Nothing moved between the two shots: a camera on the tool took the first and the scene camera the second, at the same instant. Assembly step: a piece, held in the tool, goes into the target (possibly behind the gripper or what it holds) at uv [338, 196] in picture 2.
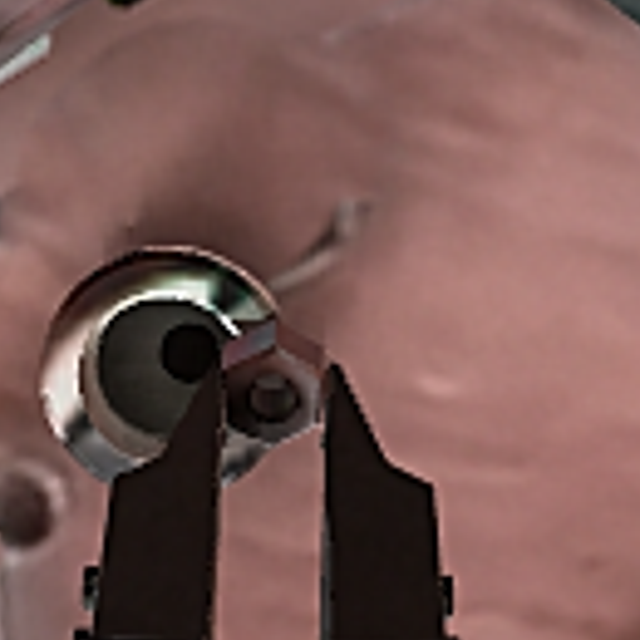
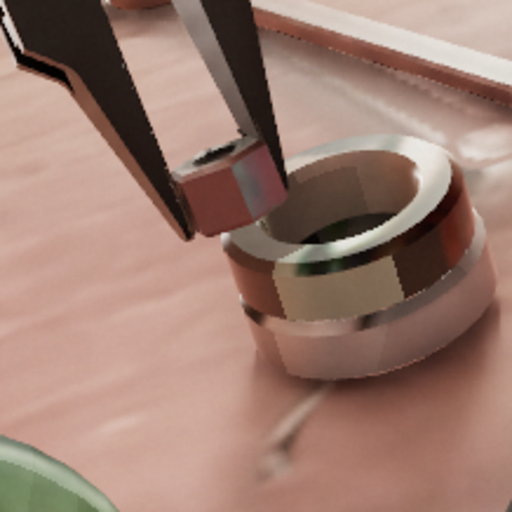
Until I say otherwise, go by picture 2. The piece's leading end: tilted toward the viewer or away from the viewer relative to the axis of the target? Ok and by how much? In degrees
Toward, 16 deg

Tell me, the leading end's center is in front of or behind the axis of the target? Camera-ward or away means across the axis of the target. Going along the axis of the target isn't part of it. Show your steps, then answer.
Leading end at [240, 217], target at [338, 196]
Gap along the axis ≈ 5.4 mm
Pushed straight in, it lands at [250, 247]
Its miss has a component of 22.1 px toward the viewer
Scale that way ≈ 3.29 px/mm
Offset = 22.1 / 3.29 = 6.7 mm
Final answer: In front

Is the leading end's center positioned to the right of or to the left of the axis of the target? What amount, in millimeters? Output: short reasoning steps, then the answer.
Leading end at [240, 217], target at [338, 196]
Gap along the axis ≈ 5.4 mm
Pushed straight in, it lands at [250, 247]
Its miss has a component of 98.7 px to the left
Scale that way ≈ 6.69 px/mm
Offset = 98.7 / 6.69 = 14.8 mm
Final answer: Left, 14.8 mm
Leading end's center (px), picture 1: [273, 368]
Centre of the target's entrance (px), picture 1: [165, 378]
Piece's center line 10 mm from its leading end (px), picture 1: [272, 400]
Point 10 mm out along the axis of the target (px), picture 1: [158, 390]
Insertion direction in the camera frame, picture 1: [0.03, -0.05, 1.00]
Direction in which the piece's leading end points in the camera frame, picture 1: [0.01, -0.33, 0.94]
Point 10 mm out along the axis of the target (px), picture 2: [321, 140]
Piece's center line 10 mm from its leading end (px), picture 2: [214, 155]
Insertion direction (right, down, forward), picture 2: [0.26, 0.82, 0.50]
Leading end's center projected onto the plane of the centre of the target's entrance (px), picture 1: [273, 362]
